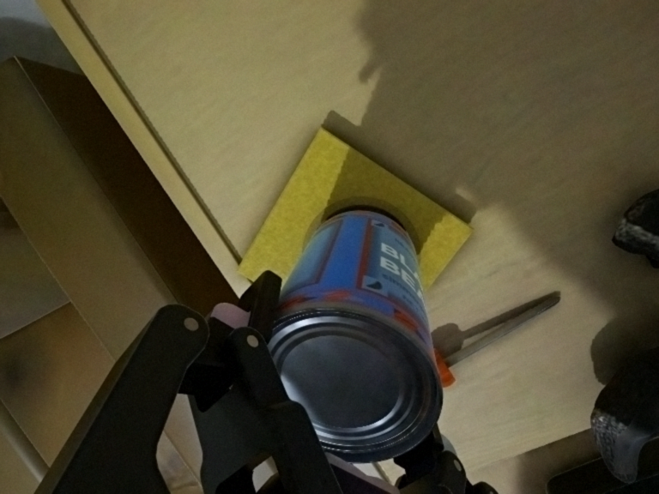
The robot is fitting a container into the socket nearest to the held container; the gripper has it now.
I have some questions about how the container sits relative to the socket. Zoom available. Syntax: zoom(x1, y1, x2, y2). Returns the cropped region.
zoom(210, 120, 520, 430)
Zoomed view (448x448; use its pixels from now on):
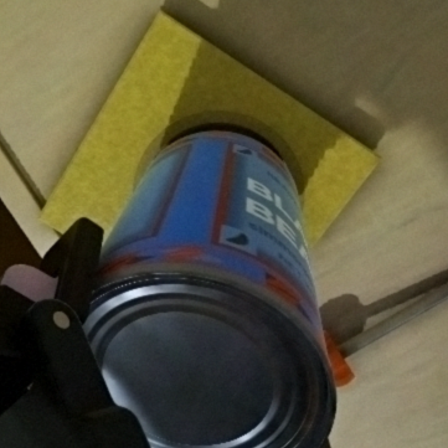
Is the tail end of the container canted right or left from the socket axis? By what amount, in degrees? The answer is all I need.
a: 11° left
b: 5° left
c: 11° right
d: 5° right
b
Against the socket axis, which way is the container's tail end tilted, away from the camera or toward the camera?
Away
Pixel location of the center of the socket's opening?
(217, 196)
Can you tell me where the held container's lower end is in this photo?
(217, 206)
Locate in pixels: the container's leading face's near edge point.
(214, 130)
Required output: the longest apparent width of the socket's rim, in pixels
148 px
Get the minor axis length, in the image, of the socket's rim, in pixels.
142 px
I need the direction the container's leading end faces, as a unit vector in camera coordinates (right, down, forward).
[0.16, -0.38, 0.91]
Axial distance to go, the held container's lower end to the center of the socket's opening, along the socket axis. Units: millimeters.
19 mm
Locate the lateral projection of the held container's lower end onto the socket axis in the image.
(217, 207)
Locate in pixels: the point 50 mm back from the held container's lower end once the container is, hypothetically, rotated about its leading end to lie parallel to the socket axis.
(218, 245)
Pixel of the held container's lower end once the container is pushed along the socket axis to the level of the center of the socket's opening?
(217, 195)
